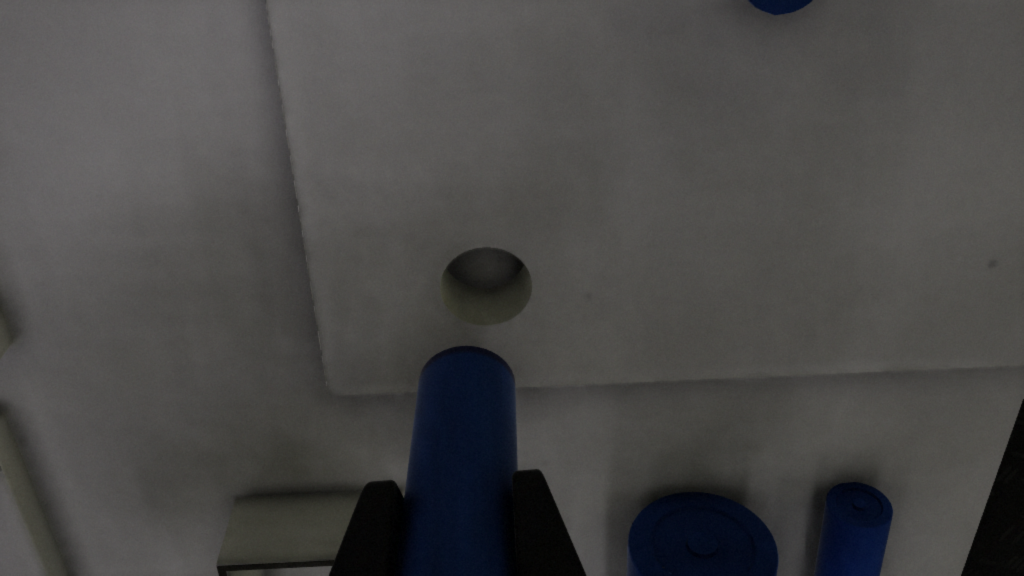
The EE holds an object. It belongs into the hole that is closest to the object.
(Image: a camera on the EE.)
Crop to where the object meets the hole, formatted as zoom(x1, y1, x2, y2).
zoom(190, 66, 700, 576)
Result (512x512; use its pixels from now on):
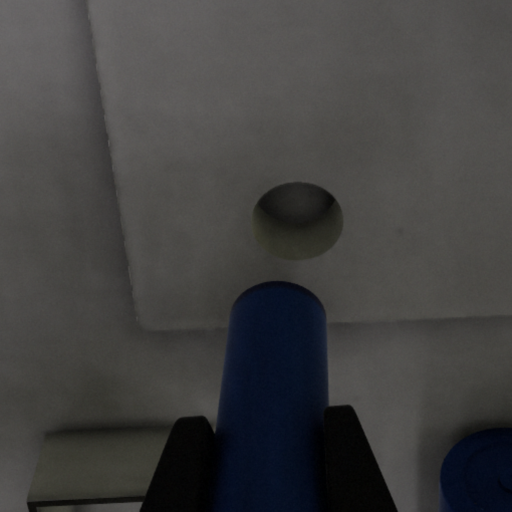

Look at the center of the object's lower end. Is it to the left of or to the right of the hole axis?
Left

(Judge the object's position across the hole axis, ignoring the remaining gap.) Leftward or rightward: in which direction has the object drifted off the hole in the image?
Leftward

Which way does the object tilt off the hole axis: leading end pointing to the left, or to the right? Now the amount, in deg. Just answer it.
2° right

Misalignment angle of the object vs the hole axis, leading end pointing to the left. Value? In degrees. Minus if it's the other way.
-2

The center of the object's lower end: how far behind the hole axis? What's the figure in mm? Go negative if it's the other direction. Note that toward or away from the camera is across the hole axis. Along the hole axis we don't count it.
4

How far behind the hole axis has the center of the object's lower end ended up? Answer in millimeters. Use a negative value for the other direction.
4
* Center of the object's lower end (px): (278, 319)
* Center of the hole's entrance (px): (297, 222)
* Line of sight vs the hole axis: 32°
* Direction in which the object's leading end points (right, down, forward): [-0.01, -0.52, 0.86]
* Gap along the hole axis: 23 mm
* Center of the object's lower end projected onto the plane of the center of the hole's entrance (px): (277, 243)
